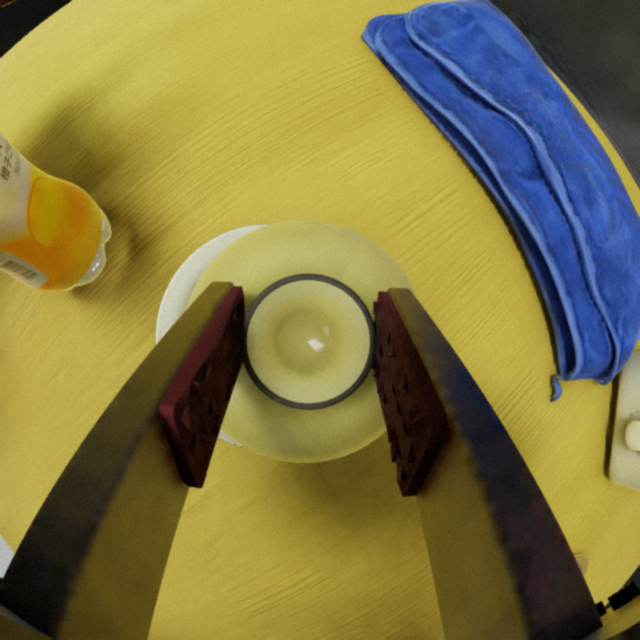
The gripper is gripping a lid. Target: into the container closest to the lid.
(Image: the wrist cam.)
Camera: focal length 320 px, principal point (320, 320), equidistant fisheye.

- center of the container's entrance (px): (264, 335)
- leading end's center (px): (304, 341)
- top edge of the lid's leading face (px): (305, 221)
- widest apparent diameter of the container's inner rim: 218 px
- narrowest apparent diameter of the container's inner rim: 214 px
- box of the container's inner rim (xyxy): [160, 228, 374, 444]
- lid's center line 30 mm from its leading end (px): (308, 341)
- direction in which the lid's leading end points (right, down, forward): [-0.07, 0.06, 1.00]
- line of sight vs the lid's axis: 1 degree

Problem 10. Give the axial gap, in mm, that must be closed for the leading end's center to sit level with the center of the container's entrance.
Hard to tell when looking along the axis: roughly 22 to 35 mm. A look from the side would help.
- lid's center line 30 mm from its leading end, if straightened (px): (308, 341)
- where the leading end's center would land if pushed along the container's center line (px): (303, 341)
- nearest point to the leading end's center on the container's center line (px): (254, 334)

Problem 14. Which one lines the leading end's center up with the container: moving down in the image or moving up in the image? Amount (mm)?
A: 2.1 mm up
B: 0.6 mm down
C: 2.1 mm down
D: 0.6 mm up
A

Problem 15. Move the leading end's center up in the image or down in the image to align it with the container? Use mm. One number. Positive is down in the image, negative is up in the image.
-2.1

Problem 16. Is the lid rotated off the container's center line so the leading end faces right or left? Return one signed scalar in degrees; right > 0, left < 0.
0

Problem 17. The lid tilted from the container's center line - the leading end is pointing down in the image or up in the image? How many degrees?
0 degrees

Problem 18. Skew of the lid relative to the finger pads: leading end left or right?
left
